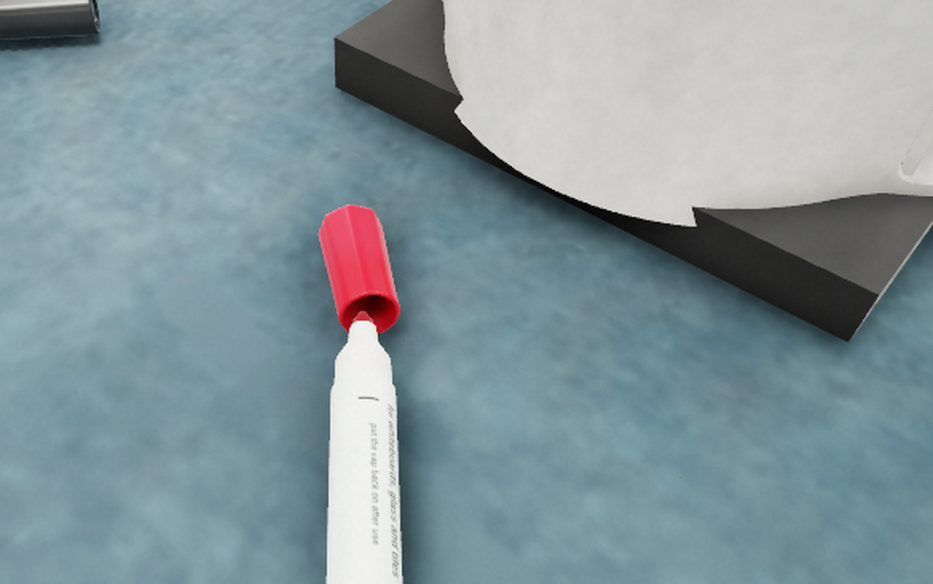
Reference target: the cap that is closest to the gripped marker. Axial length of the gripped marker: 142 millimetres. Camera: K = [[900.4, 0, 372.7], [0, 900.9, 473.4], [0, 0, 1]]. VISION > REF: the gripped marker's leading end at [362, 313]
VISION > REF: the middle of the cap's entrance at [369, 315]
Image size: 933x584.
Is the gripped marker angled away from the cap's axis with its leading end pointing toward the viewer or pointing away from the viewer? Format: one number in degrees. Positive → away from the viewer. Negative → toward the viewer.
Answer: 4
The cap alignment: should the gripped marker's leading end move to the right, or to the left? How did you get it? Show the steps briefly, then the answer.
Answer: Leading end at [362, 313], cap at [369, 315]
Gap along the axis ≈ 1.4 mm
Pushed straight in, it lands at [361, 309]
Its miss has a component of 6.2 px to the left
Scale that way ≈ 4.1 px/mm
Offset = 6.2 / 4.1 = 1.5 mm
Answer: Right
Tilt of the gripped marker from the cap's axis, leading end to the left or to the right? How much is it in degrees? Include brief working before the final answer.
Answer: Leading end at [362, 313]
50 mm back along its center line: [363, 478]
If it were straight, that would be at [400, 482]
The difference has a component of 34.8 px to the left
At about 4.76 px/mm, that's 34.8 / 4.76 = 7.3 mm
Its back end leans asin(7.3 / 50) = 8° that way, so its leading end points to the right
Answer: Right, 8°
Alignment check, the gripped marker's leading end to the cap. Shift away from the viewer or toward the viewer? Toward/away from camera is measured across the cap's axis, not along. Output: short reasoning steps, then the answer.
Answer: Leading end at [362, 313], cap at [369, 315]
Gap along the axis ≈ 1.4 mm
Pushed straight in, it lands at [361, 309]
Its miss has a component of 7.7 px toward the viewer
Scale that way ≈ 2.88 px/mm
Offset = 7.7 / 2.88 = 2.7 mm
Answer: Away
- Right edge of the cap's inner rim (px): [396, 308]
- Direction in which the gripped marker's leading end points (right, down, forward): [-0.01, -0.80, 0.61]
